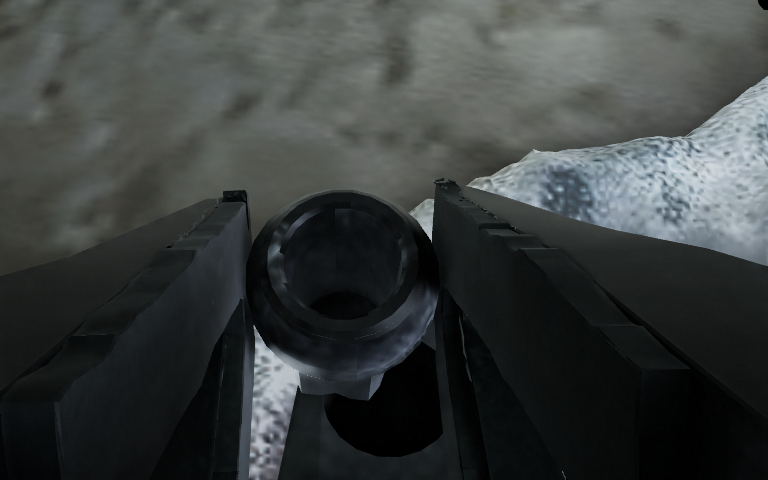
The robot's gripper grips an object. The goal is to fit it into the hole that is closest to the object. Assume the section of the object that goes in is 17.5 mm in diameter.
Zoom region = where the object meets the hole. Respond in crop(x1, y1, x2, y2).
crop(150, 100, 530, 480)
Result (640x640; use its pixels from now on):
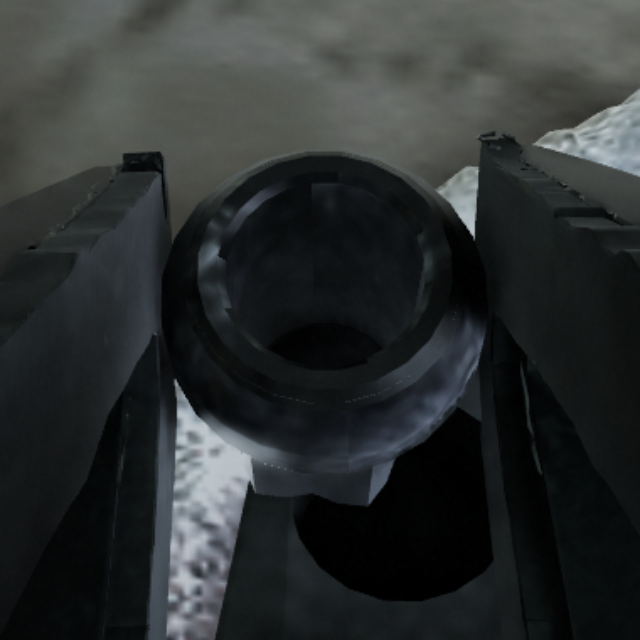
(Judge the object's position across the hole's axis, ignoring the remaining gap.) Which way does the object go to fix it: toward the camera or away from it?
Toward the camera, 4.0 mm.
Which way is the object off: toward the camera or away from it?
Away from the camera, 4.0 mm.
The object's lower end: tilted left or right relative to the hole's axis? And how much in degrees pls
1 degree left
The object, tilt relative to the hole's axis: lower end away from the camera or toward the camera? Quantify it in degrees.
10 degrees away
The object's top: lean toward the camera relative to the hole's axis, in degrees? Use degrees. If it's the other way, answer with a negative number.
10
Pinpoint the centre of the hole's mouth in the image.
(403, 493)
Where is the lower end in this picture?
(323, 409)
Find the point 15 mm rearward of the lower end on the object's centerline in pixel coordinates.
(324, 342)
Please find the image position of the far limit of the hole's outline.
(405, 393)
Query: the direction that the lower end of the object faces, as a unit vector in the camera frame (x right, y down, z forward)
[-0.05, 0.42, 0.91]
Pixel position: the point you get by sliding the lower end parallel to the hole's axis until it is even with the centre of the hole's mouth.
(324, 445)
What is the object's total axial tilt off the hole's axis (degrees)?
10
